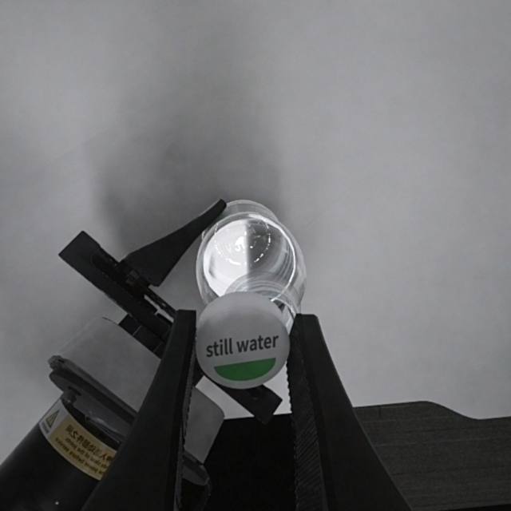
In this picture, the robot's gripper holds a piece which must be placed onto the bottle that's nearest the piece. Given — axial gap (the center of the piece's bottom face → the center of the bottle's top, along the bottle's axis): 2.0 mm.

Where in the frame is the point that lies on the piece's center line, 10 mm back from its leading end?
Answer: (243, 347)
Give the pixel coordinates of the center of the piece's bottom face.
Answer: (241, 331)
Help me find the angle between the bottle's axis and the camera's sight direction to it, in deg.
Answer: 24.0 deg
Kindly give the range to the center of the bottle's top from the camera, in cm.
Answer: 14.6 cm
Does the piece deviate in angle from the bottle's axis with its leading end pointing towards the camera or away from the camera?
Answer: towards
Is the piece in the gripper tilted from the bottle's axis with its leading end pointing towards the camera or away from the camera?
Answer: towards
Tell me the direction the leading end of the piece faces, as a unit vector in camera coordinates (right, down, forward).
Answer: [-0.08, -0.32, 0.94]
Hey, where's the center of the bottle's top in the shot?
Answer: (265, 327)
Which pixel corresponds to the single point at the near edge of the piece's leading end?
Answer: (233, 291)
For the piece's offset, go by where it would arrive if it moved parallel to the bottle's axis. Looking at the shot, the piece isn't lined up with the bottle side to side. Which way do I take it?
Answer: Right
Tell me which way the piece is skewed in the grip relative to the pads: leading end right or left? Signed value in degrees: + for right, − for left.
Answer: -1.7
